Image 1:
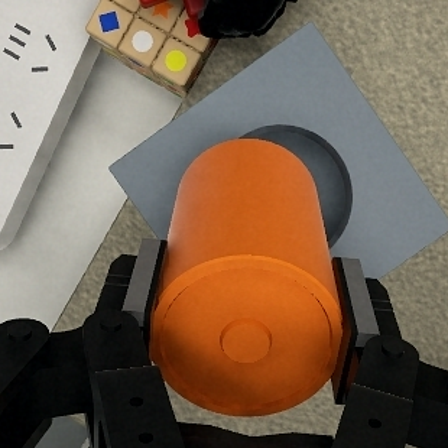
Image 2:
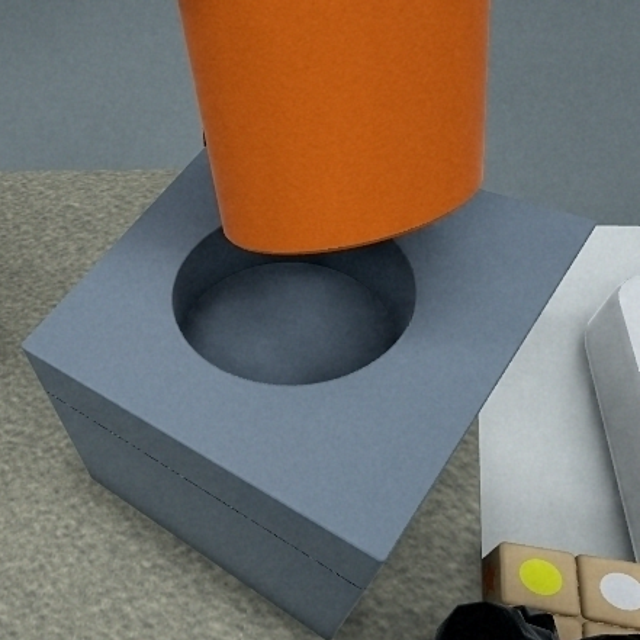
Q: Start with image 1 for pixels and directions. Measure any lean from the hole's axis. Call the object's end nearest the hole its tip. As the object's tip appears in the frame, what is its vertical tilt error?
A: Tip tilted up
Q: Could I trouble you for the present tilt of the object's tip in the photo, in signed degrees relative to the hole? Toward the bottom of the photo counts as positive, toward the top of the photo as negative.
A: -25°
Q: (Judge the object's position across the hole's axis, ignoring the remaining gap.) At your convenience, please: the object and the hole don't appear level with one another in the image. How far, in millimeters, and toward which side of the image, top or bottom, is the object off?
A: Toward the bottom, 3 mm
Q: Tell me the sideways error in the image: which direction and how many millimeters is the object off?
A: Left, 12 mm
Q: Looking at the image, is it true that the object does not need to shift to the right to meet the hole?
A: No
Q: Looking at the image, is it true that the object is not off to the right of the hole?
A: Yes
